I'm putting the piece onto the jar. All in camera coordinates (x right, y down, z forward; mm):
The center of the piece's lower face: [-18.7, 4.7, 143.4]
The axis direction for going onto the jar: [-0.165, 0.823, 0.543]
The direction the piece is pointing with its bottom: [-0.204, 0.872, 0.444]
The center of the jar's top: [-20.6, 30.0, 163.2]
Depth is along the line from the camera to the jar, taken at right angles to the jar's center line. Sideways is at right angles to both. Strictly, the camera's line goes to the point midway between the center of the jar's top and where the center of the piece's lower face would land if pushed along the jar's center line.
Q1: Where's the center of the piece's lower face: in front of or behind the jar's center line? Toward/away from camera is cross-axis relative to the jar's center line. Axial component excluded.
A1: In front
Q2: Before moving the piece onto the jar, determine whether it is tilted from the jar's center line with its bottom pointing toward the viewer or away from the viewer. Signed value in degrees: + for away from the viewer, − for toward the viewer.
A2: -6
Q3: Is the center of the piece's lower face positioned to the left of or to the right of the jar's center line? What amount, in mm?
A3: 3.4 mm left
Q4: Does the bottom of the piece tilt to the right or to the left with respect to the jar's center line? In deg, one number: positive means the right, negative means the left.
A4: -3
